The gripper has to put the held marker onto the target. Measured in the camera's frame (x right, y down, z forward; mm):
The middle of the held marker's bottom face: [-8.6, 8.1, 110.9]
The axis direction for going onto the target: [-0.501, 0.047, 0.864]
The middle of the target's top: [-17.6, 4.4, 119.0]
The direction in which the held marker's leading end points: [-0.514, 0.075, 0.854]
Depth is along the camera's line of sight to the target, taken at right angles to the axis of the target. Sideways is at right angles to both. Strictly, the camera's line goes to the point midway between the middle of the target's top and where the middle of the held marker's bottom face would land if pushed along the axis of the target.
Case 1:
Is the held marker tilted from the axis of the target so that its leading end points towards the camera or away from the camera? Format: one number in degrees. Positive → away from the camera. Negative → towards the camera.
-1

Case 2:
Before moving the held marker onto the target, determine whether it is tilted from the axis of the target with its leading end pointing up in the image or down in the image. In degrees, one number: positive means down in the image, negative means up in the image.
+2

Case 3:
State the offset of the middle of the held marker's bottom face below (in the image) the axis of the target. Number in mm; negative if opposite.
+4

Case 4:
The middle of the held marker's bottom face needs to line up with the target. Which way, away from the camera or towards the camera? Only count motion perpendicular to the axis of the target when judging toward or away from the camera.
Towards
